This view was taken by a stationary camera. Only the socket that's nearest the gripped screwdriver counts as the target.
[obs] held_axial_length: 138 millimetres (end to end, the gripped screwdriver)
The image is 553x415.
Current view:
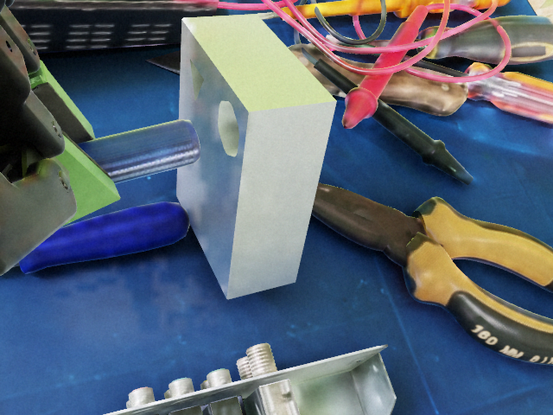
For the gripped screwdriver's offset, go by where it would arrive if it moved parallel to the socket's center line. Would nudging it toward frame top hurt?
No

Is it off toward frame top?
No

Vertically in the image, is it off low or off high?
Low

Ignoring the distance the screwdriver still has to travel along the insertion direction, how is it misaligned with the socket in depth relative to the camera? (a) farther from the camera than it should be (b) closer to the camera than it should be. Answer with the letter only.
a

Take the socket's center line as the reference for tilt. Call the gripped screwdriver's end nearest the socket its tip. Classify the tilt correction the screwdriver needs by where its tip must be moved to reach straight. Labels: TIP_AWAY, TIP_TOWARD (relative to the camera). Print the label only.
TIP_AWAY

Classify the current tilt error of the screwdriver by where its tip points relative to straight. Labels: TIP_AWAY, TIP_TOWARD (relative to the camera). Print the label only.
TIP_TOWARD

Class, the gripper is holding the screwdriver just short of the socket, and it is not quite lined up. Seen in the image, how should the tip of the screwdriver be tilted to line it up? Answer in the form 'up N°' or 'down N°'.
down 6°

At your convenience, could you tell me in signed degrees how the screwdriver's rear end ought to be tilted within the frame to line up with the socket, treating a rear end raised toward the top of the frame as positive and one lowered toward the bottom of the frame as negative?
+6°
